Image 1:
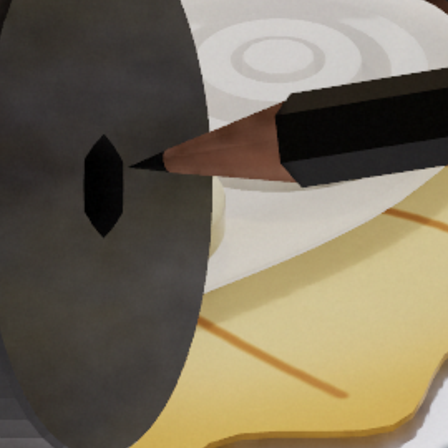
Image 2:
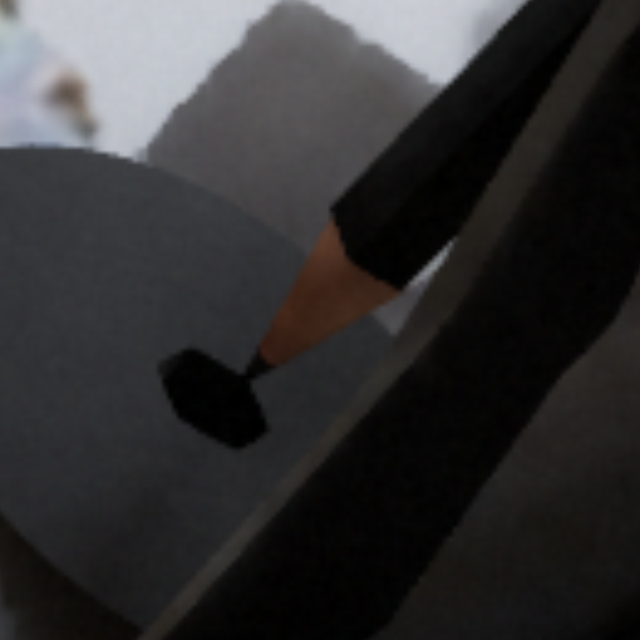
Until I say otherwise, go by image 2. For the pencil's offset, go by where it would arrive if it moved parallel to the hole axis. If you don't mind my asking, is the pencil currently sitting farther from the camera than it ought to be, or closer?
closer
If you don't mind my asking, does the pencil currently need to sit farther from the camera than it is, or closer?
farther
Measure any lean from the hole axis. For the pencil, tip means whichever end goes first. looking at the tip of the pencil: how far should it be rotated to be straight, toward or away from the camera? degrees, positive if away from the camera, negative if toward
-8°
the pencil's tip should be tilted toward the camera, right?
yes
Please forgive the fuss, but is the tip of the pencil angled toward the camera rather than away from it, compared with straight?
No
